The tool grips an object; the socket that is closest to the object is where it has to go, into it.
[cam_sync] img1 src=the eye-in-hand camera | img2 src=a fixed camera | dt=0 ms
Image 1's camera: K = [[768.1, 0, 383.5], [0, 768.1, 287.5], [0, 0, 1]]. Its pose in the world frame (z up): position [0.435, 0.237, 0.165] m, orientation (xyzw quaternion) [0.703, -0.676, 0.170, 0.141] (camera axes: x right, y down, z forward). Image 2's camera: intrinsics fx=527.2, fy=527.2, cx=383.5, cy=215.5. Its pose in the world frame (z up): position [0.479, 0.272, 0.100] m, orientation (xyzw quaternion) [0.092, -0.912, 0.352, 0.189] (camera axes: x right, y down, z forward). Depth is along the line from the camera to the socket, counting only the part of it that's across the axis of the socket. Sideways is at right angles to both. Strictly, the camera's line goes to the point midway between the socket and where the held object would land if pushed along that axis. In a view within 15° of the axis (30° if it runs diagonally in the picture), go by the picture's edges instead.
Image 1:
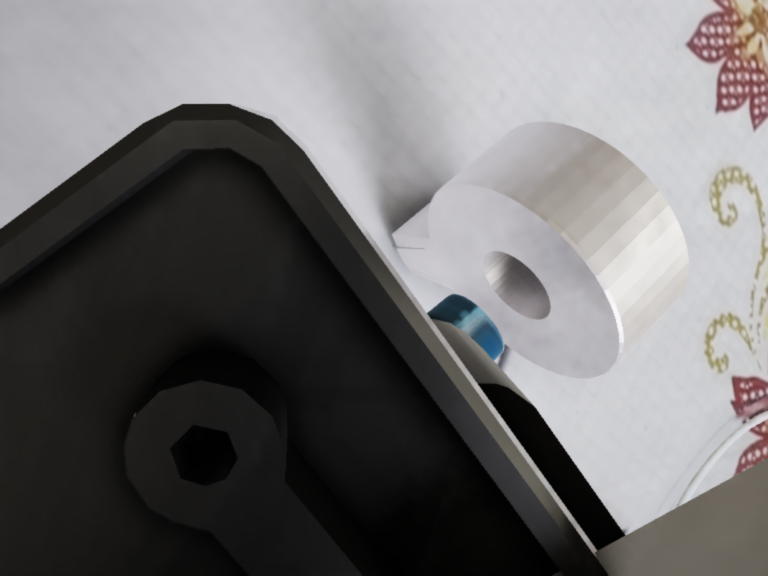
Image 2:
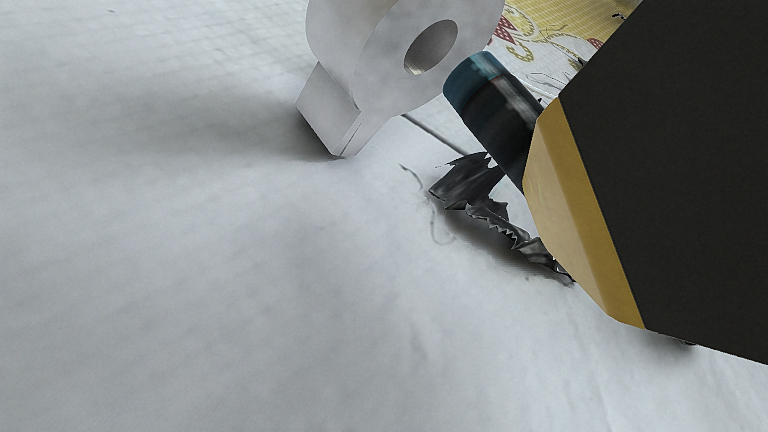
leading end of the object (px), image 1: [475, 324]
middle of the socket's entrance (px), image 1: [515, 285]
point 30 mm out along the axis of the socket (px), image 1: [410, 384]
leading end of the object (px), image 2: [467, 74]
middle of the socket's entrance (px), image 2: [430, 48]
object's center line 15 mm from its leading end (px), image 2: [505, 118]
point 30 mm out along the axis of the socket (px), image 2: [505, 130]
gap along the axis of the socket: 14 mm
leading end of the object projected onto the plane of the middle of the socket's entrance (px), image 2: [433, 38]
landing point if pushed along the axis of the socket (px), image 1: [521, 280]
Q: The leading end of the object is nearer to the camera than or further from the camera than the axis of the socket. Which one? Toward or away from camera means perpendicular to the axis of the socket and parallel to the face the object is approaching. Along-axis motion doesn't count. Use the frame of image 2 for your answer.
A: nearer
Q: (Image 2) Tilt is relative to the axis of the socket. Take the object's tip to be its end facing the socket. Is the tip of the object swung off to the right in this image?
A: Yes.
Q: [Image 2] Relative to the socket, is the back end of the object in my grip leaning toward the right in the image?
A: No
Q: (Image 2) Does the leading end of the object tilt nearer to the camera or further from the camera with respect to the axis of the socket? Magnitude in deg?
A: 1 degree nearer
